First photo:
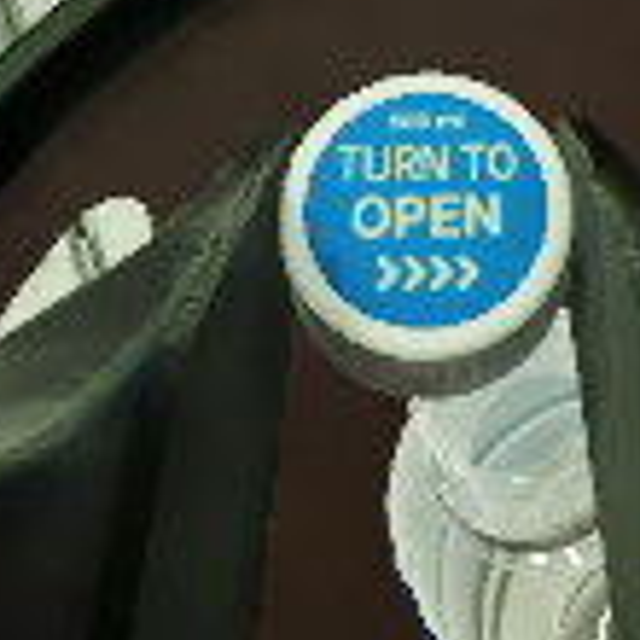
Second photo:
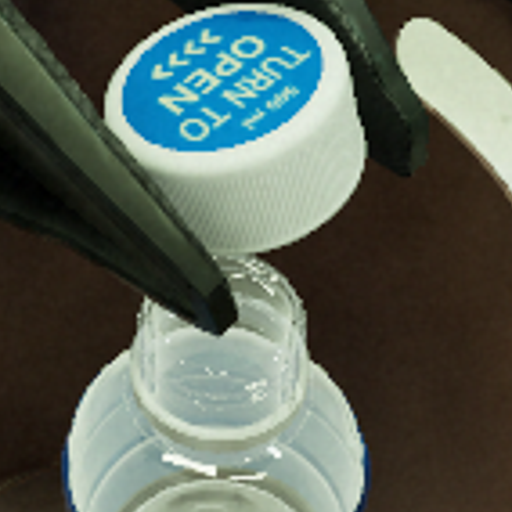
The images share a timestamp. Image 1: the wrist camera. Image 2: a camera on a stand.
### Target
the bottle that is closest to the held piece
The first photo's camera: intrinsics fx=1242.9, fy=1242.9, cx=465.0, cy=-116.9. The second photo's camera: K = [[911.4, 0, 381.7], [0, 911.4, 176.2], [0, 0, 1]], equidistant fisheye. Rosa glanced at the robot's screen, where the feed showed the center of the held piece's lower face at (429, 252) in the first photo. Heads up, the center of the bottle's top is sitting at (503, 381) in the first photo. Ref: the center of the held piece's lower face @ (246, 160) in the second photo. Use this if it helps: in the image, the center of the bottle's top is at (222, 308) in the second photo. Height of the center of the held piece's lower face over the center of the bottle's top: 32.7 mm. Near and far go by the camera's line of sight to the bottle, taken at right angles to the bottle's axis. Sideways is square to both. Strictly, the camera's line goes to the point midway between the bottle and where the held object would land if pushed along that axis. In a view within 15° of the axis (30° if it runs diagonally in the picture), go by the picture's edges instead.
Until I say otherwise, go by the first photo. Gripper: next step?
Swing the held piece's upper end 8° to the left and 15° away from the viewer, pivoting on its lower end. Shift the held piece 0.2 cm toward the viewer. Then push it straight on.

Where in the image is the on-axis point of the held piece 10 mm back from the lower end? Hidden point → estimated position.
(427, 221)

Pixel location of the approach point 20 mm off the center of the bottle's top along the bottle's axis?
(464, 314)

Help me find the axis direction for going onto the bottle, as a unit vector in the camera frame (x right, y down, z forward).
[0.25, 0.67, 0.70]

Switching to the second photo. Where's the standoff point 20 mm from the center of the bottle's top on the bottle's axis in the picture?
(229, 222)

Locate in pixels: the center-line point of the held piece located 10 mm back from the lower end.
(229, 105)

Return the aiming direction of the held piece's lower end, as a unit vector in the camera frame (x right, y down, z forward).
[0.11, 0.66, 0.74]

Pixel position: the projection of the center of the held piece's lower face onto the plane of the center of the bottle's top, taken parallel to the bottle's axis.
(231, 312)

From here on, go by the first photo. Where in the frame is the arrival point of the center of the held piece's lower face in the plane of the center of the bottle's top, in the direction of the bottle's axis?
(498, 370)
